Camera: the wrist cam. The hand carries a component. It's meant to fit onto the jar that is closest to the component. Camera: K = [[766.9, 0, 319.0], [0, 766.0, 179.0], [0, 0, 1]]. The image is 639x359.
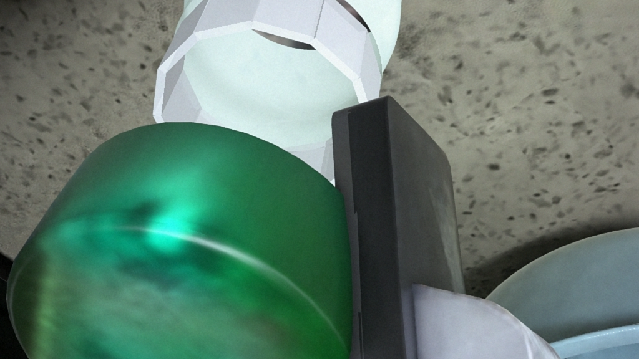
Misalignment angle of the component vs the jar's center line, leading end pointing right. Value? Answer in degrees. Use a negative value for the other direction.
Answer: 6
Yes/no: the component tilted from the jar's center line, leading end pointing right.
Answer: yes
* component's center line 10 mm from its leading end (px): (196, 313)
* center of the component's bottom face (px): (222, 256)
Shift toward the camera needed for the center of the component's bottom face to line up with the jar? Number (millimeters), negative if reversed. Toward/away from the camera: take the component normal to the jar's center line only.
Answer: -1.9
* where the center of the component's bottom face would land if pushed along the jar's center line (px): (265, 112)
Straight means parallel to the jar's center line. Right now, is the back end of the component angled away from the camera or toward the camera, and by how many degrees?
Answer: Toward the camera, 2 degrees
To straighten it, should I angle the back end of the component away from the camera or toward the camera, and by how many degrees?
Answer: Away from the camera, 2 degrees
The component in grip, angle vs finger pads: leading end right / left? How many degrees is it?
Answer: 0 degrees
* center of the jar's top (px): (262, 121)
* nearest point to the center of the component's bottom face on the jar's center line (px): (219, 264)
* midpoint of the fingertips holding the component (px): (254, 170)
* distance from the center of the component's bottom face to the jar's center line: 1.9 mm
